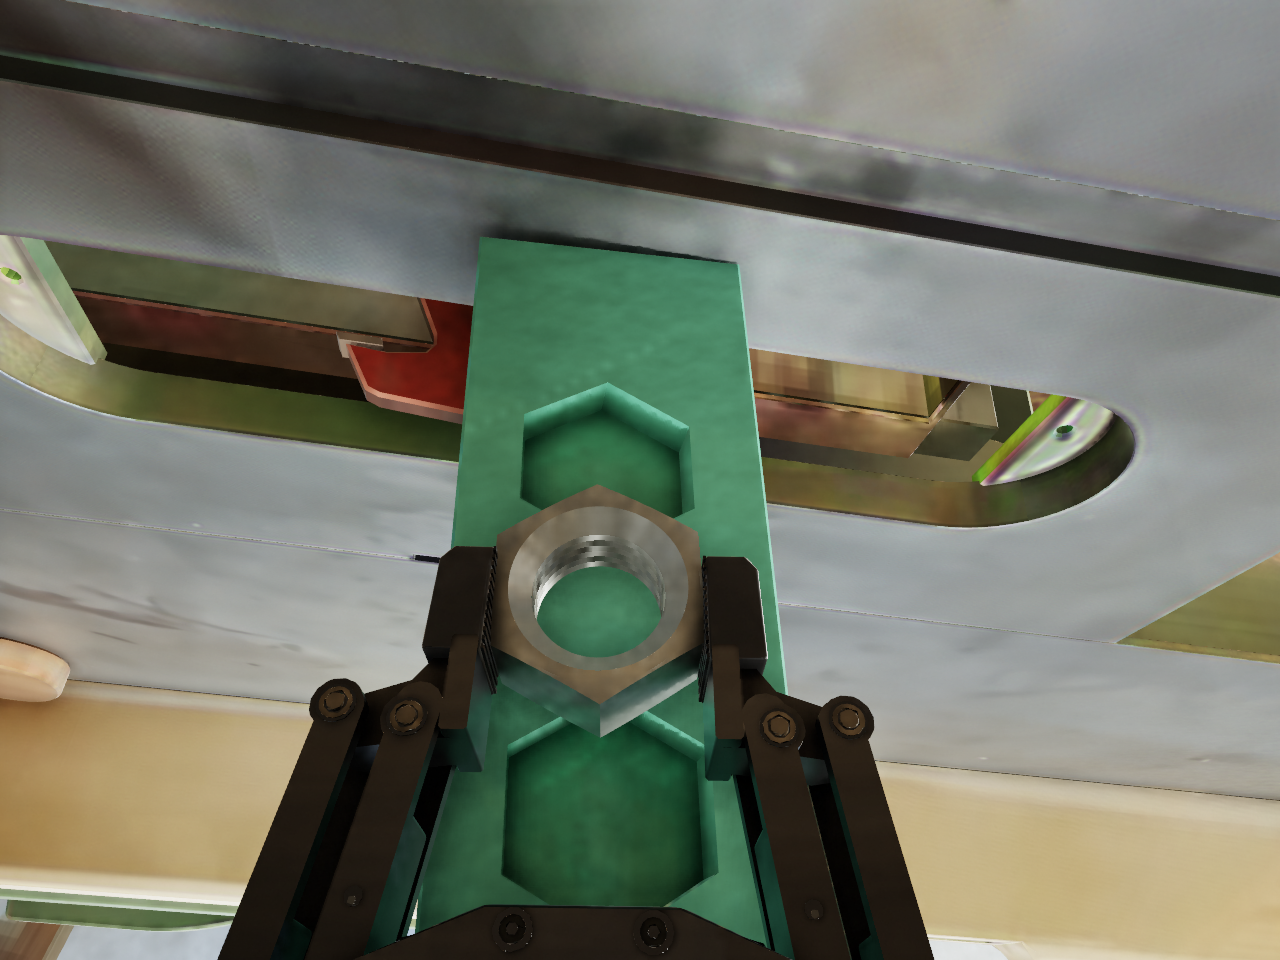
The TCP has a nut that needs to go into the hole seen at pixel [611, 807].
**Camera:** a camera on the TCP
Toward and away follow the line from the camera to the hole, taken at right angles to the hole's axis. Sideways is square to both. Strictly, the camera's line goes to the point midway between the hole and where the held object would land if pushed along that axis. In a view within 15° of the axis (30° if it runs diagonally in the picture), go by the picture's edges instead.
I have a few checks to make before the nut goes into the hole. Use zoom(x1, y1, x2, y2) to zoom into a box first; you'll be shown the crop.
zoom(220, 220, 960, 960)
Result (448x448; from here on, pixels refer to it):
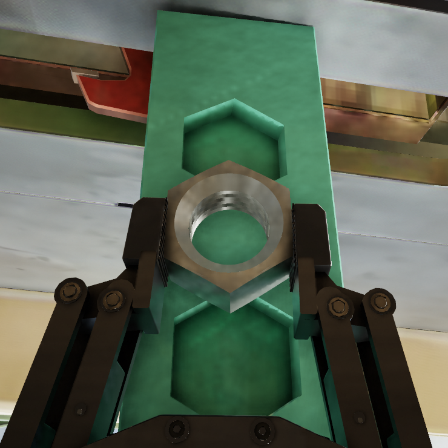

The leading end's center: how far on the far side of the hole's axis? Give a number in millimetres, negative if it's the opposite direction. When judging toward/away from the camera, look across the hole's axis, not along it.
22

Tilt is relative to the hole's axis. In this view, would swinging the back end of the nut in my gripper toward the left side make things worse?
Yes

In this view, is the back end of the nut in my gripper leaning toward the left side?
Yes
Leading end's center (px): (229, 248)
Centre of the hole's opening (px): (237, 355)
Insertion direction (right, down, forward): [-0.17, 0.50, 0.85]
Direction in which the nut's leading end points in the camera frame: [-0.03, 0.53, 0.84]

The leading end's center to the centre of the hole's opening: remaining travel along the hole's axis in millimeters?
Unclear from nearly end-on: roughly 6 to 23 mm. A look from the side would help.
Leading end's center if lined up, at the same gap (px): (246, 344)
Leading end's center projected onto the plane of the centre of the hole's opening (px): (222, 268)
